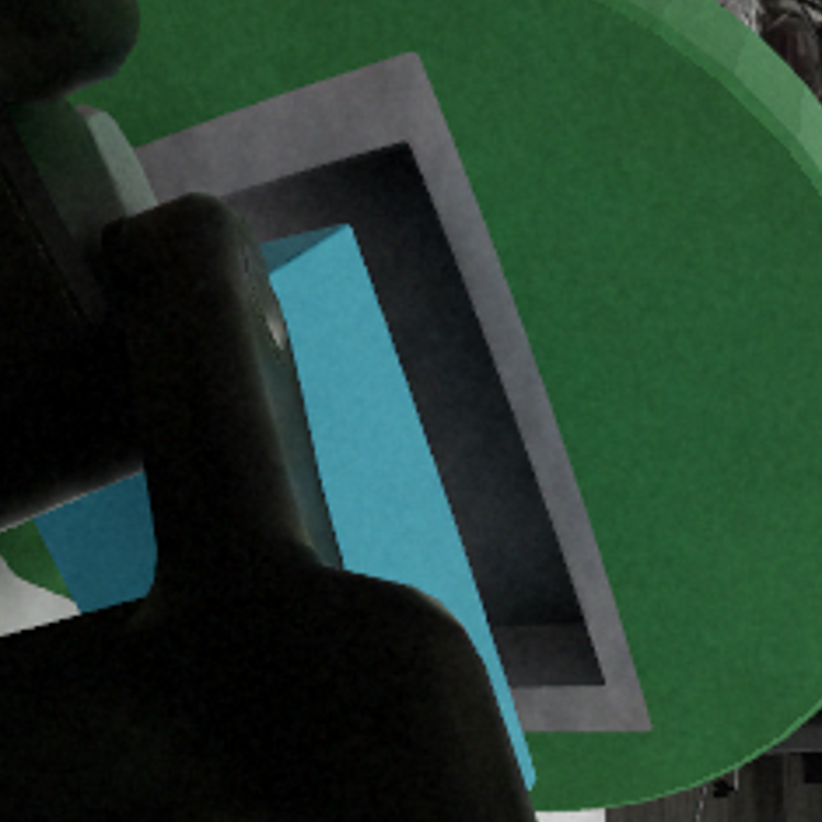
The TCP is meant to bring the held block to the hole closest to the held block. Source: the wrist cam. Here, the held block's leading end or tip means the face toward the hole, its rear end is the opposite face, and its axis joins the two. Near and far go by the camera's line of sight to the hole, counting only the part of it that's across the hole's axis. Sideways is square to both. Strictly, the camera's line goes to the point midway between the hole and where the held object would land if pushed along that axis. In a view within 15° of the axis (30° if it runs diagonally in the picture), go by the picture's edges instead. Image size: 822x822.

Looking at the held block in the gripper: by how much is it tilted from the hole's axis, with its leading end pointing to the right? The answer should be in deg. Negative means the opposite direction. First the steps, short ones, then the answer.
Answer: Leading end at [330, 535]
10 mm back along its center line: [277, 587]
If it were straight, that would be at [290, 595]
The difference has a component of 15.2 px to the left
At about 10.07 px/mm, that's 15.2 / 10.07 = 1.5 mm
Its rear end leans asin(1.5 / 10) = 9° that way, so its leading end points to the right
=> 9
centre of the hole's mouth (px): [373, 465]
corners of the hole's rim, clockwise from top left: [115, 230], [407, 140], [606, 685], [347, 689]
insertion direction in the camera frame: [0.42, -0.60, 0.67]
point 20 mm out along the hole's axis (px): [301, 575]
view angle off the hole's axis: 42°
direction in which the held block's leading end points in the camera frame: [0.55, -0.53, 0.64]
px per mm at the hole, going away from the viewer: 6.6
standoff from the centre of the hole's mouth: 13.0 mm
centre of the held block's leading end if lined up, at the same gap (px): [328, 534]
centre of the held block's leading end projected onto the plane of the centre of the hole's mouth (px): [375, 466]
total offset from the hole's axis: 0.2 mm
